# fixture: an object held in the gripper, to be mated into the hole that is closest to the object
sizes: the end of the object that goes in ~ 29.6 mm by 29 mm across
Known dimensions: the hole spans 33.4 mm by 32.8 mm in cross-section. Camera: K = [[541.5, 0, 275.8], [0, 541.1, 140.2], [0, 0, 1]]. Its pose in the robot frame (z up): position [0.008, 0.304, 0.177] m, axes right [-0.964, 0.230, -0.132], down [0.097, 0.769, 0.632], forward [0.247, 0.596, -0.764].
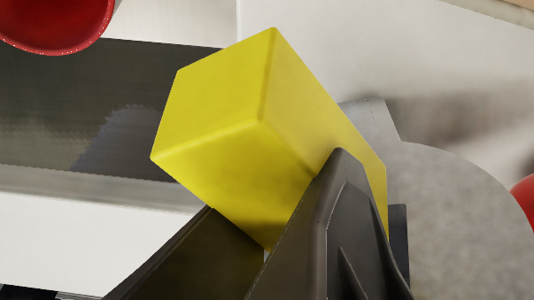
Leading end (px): (342, 220)
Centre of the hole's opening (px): (349, 249)
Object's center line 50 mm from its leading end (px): (237, 118)
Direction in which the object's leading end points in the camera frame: [0.55, 0.56, 0.62]
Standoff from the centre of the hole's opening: 8 mm
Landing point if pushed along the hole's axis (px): (347, 238)
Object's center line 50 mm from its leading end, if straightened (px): (298, 74)
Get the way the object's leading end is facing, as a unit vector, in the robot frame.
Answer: [-0.33, 0.93, -0.19]
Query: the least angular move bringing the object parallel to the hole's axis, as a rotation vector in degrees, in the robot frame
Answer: [11, 0, -17]
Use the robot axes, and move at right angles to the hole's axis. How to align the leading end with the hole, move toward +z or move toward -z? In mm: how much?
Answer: +z, 4 mm
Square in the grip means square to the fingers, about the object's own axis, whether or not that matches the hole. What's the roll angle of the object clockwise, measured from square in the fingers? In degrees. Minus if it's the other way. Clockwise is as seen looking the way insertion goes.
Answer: 1.1
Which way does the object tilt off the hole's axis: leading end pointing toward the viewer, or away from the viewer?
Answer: Away
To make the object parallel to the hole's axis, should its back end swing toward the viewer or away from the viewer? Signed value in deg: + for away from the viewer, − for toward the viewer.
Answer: 6.9
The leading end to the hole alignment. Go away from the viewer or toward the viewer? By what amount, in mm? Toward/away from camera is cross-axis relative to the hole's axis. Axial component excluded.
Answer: Toward, 4 mm
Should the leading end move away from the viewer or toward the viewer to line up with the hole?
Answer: Toward
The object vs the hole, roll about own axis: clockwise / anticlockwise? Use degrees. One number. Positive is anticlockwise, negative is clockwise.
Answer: -2.0
